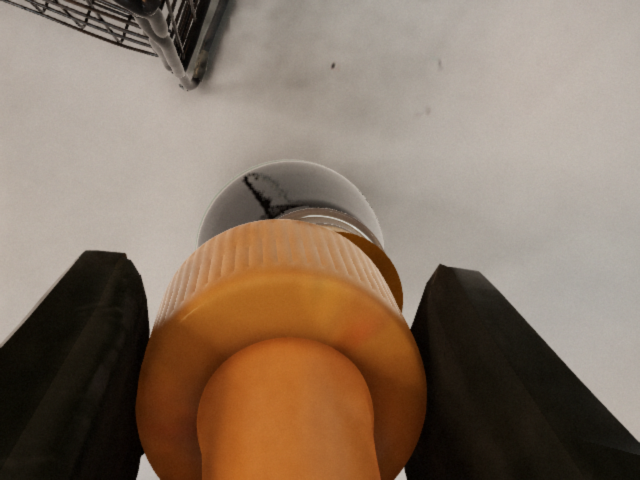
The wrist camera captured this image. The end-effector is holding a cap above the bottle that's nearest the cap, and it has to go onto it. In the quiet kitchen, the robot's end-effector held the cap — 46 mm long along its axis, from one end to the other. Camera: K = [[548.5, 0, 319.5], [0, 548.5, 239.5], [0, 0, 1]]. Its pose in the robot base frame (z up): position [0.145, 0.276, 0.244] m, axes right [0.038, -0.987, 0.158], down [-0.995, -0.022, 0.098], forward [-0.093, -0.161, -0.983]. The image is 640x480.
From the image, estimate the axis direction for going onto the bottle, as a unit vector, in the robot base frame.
[0.00, 0.00, -1.00]
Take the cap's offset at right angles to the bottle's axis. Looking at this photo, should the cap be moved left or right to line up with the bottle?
It should be moved right.
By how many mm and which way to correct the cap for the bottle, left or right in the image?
11 mm right
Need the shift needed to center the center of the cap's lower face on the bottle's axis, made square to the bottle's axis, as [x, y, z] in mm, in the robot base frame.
[-0.4, -11.3, 0.0]
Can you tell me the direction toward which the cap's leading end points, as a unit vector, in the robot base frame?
[0.15, -0.04, -0.99]
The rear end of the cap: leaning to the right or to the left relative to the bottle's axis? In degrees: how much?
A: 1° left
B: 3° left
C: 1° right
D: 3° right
B
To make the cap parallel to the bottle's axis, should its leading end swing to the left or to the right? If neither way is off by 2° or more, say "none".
Left
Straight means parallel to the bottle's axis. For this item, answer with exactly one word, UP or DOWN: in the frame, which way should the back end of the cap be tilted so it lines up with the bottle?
UP
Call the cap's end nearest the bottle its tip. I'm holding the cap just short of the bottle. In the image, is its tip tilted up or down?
Up
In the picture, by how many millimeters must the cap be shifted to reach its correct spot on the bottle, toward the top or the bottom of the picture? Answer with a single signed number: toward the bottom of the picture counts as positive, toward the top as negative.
+1 mm
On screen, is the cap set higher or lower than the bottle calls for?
higher
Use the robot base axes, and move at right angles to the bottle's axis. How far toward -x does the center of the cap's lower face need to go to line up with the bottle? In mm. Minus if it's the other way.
0
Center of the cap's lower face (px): (278,332)
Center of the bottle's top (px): (333,303)
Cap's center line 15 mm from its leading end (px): (283,389)
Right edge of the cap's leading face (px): (393,329)
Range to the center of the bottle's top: 9.6 cm
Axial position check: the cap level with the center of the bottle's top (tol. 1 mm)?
No
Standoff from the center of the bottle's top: 20 mm
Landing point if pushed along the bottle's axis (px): (268,300)
